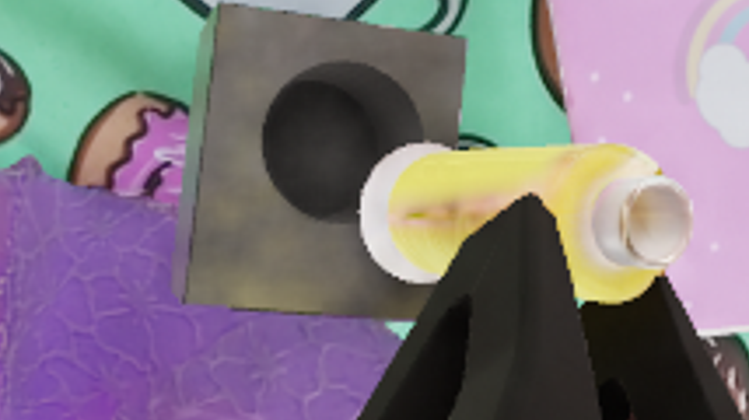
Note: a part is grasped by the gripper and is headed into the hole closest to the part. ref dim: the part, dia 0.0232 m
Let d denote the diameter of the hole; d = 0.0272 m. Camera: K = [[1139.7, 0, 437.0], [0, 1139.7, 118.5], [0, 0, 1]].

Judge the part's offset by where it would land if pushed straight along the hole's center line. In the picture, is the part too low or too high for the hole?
It's too low in the picture.
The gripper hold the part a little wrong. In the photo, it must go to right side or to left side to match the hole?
Left side
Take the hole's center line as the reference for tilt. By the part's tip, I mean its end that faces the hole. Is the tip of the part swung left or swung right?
It's swung left.
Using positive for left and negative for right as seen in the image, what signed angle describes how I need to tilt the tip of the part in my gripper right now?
-10°
